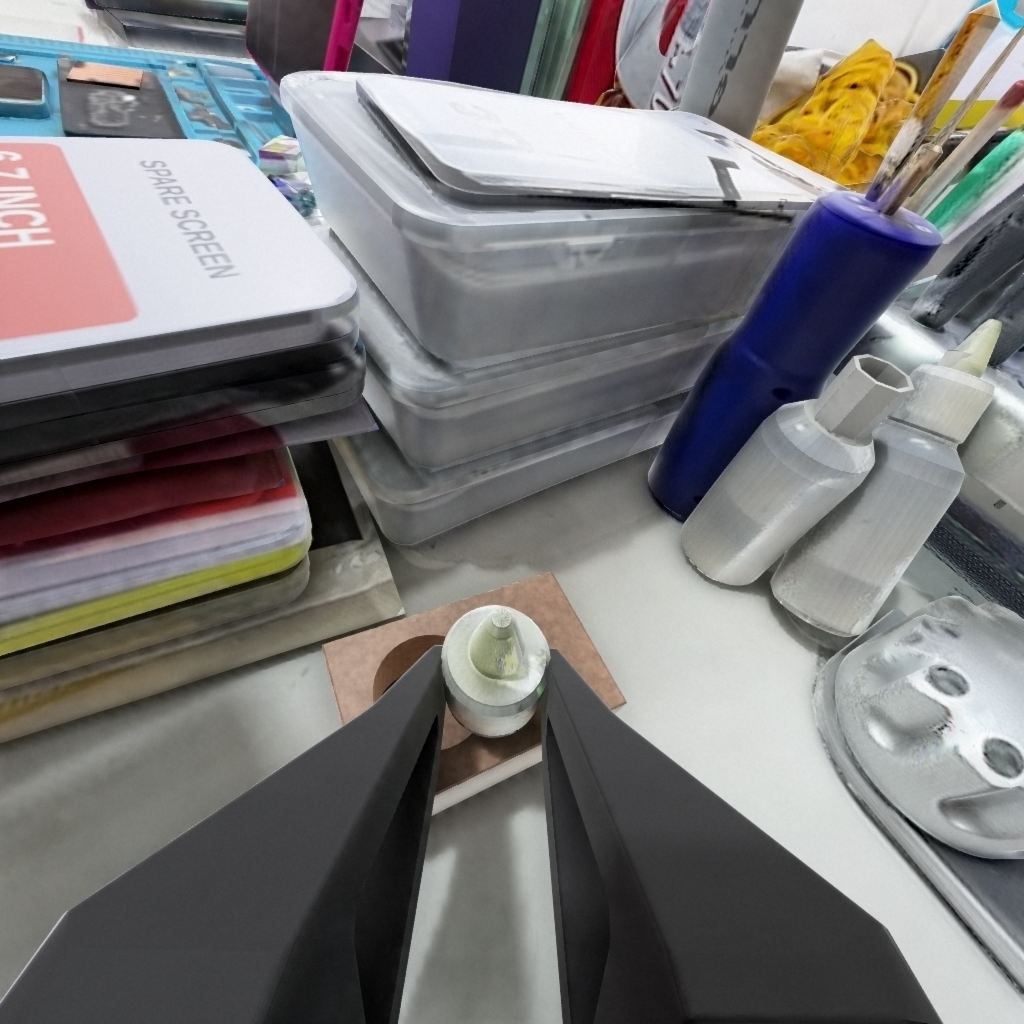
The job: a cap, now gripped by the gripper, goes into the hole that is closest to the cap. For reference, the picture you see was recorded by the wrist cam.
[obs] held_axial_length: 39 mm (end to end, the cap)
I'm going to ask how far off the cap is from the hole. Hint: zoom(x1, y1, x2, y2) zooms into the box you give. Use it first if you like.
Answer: zoom(270, 410, 700, 840)
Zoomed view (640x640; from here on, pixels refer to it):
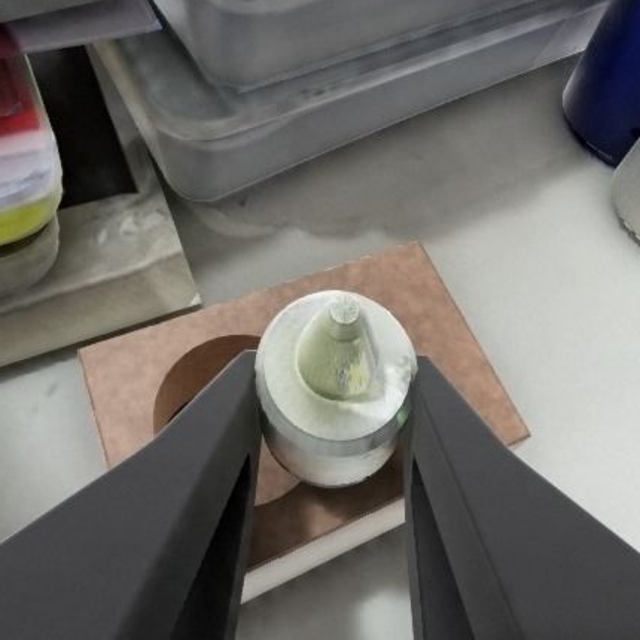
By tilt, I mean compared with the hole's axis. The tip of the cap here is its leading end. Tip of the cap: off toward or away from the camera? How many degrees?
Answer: Away, 5°
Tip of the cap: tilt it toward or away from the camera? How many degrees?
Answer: Toward, 5°
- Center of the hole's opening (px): (240, 415)
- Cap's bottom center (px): (330, 411)
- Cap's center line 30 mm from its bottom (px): (335, 336)
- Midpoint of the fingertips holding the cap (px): (334, 385)
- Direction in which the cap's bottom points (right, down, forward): [-0.06, 0.59, 0.80]
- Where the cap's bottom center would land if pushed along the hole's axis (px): (322, 427)
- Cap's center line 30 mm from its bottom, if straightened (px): (370, 326)
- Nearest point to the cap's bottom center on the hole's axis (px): (244, 398)
